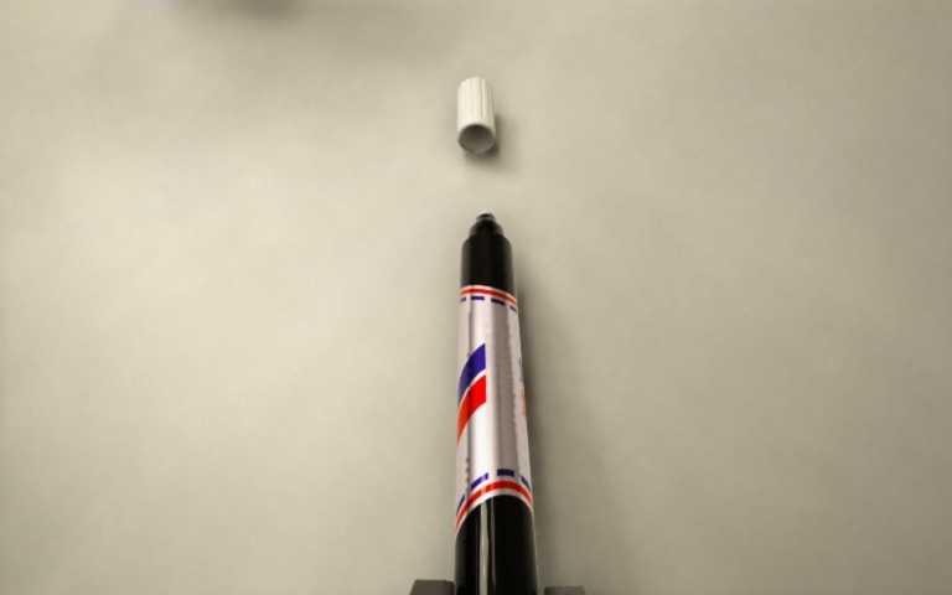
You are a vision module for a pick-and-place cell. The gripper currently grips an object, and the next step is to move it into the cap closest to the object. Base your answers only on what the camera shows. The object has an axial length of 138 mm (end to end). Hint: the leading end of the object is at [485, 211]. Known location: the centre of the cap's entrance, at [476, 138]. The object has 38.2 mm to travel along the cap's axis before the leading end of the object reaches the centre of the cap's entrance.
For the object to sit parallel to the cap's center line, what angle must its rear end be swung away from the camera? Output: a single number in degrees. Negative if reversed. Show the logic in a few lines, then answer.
If it were straight, the object would be seen about 45° from end-on
It's seen about 33° from end-on
Its rear end leans 45 - 33 = 12° towards the camera, so its leading end points away from the camera
Final answer: 12

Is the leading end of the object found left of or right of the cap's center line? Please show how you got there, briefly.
Leading end at [485, 211], cap at [476, 138]
Gap along the axis ≈ 38.2 mm
Pushed straight in, it lands at [483, 134]
Its miss has a component of 6.8 px right
Scale that way ≈ 2.87 px/mm
Offset = 6.8 / 2.87 = 2.4 mm
Final answer: right

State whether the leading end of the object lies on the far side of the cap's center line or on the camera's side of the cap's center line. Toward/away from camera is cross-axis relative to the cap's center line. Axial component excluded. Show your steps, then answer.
Leading end at [485, 211], cap at [476, 138]
Gap along the axis ≈ 38.2 mm
Pushed straight in, it lands at [483, 134]
Its miss has a component of 4.3 px towards the camera
Scale that way ≈ 2.31 px/mm
Offset = 4.3 / 2.31 = 1.9 mm
Final answer: camera's side
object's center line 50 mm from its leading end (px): [489, 319]
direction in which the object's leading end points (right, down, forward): [-0.01, -0.65, 0.76]
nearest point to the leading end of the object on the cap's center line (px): [478, 216]
